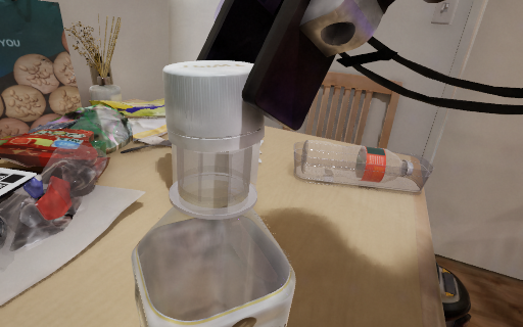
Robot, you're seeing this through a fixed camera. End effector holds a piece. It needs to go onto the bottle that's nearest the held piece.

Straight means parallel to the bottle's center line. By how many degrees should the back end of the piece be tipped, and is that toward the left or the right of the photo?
5°, toward the right.

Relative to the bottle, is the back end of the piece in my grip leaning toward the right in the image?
No

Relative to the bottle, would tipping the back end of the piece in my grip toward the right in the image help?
Yes

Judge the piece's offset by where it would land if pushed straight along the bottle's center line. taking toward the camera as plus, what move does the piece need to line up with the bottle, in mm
-1.6 mm

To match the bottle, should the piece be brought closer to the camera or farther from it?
Farther
